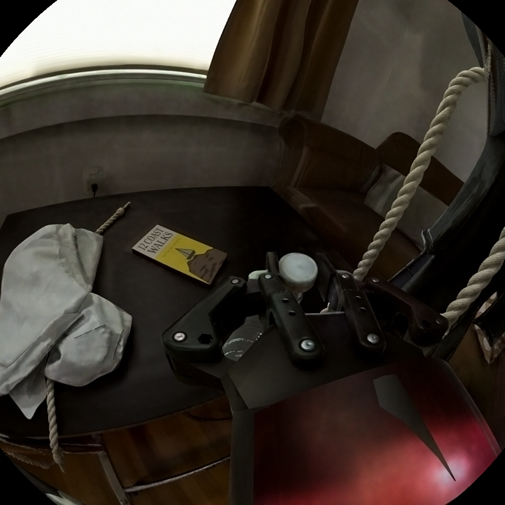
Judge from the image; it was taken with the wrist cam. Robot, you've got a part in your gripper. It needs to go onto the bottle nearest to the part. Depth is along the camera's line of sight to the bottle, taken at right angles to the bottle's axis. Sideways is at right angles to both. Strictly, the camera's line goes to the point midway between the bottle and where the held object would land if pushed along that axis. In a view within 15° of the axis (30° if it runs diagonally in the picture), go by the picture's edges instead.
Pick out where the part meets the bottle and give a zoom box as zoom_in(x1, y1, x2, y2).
zoom_in(260, 230, 360, 330)
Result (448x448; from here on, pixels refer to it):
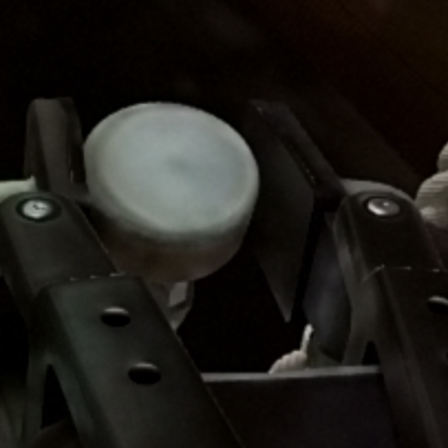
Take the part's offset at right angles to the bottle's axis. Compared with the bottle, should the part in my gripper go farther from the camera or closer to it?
It should go closer to the camera.
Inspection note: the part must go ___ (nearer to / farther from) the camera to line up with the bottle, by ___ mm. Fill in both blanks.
Nearer to, 4.9 mm
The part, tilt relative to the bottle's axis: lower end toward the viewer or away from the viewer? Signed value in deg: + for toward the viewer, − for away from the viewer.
-12.4
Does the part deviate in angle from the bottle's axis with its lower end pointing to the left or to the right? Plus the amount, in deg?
10.9° right
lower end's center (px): (160, 210)
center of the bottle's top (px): (134, 263)
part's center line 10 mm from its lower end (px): (169, 172)
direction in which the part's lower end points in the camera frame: [0.01, 0.69, 0.73]
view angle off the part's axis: 38.3°
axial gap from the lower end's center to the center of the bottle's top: 9.0 mm
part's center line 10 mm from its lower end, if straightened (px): (184, 170)
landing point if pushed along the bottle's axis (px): (140, 244)
